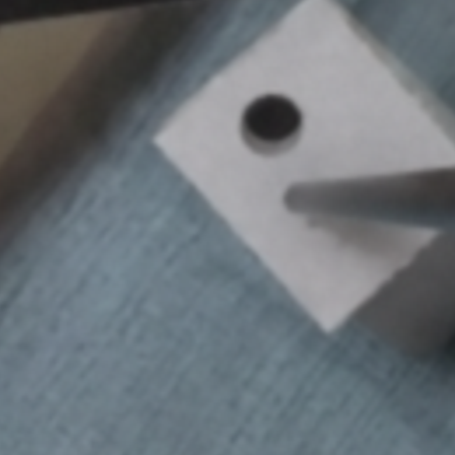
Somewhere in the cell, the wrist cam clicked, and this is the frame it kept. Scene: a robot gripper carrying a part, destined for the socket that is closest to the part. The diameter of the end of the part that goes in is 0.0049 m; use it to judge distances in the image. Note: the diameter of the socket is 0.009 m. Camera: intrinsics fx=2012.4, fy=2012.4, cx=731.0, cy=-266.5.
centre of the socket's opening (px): (271, 125)
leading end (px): (297, 198)
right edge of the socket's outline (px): (303, 125)
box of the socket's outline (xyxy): [239, 94, 302, 156]
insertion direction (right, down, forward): [-0.21, 0.09, 0.97]
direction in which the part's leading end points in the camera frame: [-0.37, 0.21, 0.91]
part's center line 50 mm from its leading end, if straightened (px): (297, 252)
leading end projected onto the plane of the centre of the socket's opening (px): (297, 194)
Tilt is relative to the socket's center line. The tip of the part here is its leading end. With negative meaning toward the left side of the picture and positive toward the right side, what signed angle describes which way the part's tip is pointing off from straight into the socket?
-10°
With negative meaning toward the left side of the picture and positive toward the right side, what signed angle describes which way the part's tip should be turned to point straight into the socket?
+10°
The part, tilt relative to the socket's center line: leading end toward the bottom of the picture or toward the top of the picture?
down
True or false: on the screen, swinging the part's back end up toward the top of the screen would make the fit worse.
True
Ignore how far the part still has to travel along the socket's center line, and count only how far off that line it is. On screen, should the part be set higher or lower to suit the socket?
higher
